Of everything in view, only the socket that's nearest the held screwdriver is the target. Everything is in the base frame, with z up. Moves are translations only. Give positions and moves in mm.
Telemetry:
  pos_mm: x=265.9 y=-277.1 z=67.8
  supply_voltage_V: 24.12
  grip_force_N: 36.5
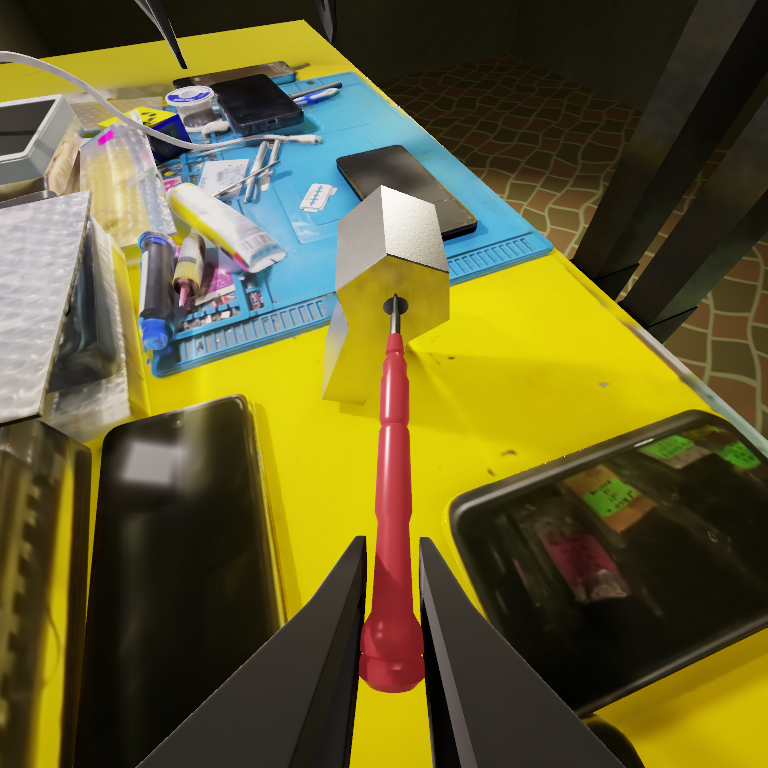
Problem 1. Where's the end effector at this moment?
x=265.9 y=-277.1 z=67.8
